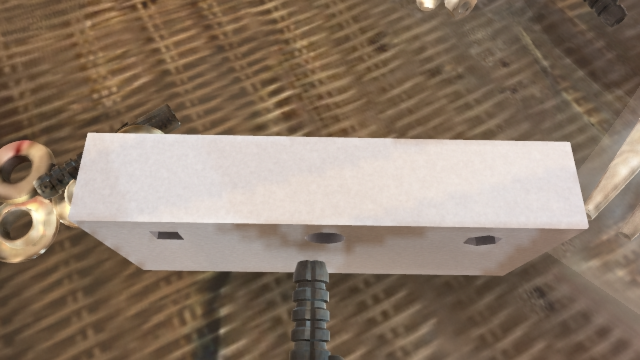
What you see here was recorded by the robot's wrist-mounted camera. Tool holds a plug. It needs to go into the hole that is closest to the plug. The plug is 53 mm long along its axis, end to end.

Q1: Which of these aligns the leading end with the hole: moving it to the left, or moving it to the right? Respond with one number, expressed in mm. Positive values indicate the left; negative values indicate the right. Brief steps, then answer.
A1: Leading end at (311, 262), hole at (325, 238)
Gap along the axis ≈ 5.6 mm
Pushed straight in, it lands at (311, 241)
Its miss has a component of 13.6 px to the left
Scale that way ≈ 3.9 px/mm
Offset = 13.6 / 3.9 = 3.5 mm
Final answer: -3.5
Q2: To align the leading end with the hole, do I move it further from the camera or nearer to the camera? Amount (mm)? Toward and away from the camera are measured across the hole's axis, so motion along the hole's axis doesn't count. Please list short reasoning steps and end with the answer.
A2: Leading end at (311, 262), hole at (325, 238)
Gap along the axis ≈ 5.6 mm
Pushed straight in, it lands at (311, 241)
Its miss has a component of 3.0 px further from the camera
Scale that way ≈ 1.09 px/mm
Offset = 3.0 / 1.09 = 2.8 mm
Final answer: 2.8 mm nearer
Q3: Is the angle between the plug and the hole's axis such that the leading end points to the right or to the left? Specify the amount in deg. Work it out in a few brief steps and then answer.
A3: Leading end at (311, 262)
20 mm back along its center line: (310, 345)
If it were straight, that would be at (309, 345)
The difference has a component of 0.4 px to the right
At about 4.21 px/mm, that's 0.4 / 4.21 = 0.1 mm
Its back end leans asin(0.1 / 20) = 0° that way
Final answer: 0°
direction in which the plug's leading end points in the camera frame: [0.01, -0.91, 0.41]
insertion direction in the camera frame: [0.01, -0.92, 0.40]
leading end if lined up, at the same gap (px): (325, 259)
